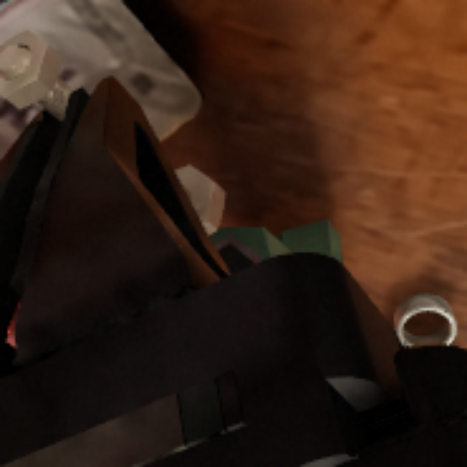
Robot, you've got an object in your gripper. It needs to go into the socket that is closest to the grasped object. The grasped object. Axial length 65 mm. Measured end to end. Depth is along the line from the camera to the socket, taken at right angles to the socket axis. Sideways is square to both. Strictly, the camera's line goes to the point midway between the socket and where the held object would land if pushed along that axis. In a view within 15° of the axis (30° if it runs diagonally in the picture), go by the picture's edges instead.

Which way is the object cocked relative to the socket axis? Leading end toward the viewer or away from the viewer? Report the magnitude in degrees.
away, 8 degrees

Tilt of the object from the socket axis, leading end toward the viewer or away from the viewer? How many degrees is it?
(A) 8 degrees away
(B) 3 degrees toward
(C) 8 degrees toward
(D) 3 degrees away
A

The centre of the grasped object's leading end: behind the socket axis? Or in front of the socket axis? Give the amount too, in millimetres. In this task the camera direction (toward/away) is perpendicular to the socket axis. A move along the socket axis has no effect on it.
in front, 0.6 mm
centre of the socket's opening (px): [221, 279]
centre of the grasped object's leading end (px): [193, 211]
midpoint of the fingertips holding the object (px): [88, 115]
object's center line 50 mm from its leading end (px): [62, 102]
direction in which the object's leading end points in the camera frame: [0.49, 0.44, 0.75]
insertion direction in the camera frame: [0.57, 0.50, 0.65]
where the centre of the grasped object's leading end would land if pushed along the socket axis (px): [244, 253]
